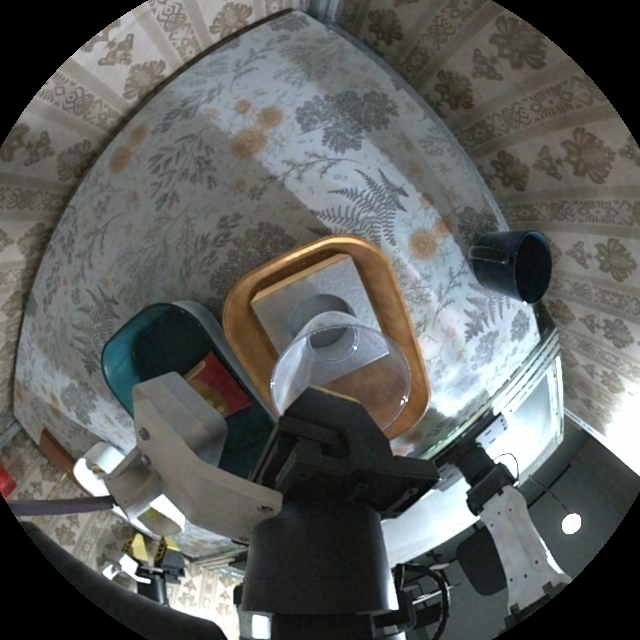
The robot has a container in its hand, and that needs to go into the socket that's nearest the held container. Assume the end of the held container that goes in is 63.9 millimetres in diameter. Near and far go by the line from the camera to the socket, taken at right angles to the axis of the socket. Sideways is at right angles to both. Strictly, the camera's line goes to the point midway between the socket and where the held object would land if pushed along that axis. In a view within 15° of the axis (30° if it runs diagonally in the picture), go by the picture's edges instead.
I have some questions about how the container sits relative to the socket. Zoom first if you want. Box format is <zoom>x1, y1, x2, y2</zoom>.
<zoom>220, 250, 370, 400</zoom>
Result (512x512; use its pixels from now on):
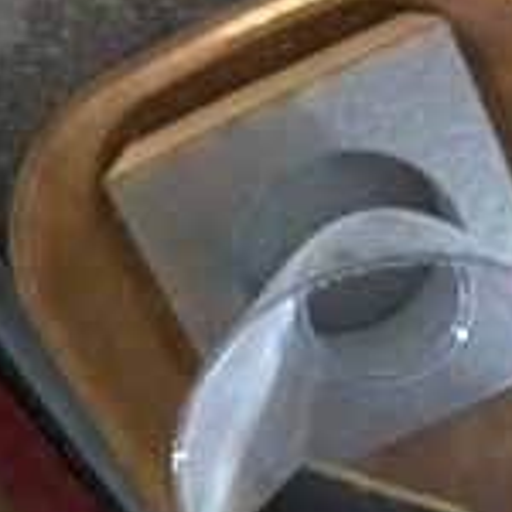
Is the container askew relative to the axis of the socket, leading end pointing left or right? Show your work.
Leading end at (383, 299)
50 mm back along its center line: (397, 375)
If it were straight, that would be at (419, 378)
The difference has a component of 19.3 px left
At about 4.62 px/mm, that's 19.3 / 4.62 = 4.2 mm
Its tail end leans asin(4.2 / 50) = 5° that way, so its leading end points right
Final answer: Right
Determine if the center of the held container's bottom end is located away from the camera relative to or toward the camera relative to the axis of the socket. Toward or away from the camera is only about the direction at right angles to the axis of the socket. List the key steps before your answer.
Leading end at (383, 299), socket at (350, 270)
Gap along the axis ≈ 4.4 mm
Pushed straight in, it lands at (381, 294)
Its miss has a component of 33.3 px away from the camera
Scale that way ≈ 3.42 px/mm
Offset = 33.3 / 3.42 = 9.7 mm
Final answer: Away
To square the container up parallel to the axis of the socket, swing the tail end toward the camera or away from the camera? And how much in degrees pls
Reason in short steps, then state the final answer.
If it were straight, the container would be seen about 22° from end-on
It's seen about 20° from end-on
Its tail end leans 22 - 20 = 2° toward the camera, so its leading end points away from the camera
Final answer: Away, 2 degrees
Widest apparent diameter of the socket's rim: 244 px
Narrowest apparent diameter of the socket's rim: 230 px
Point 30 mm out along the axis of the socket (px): (366, 309)
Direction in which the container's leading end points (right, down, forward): [-0.01, -0.26, 0.97]
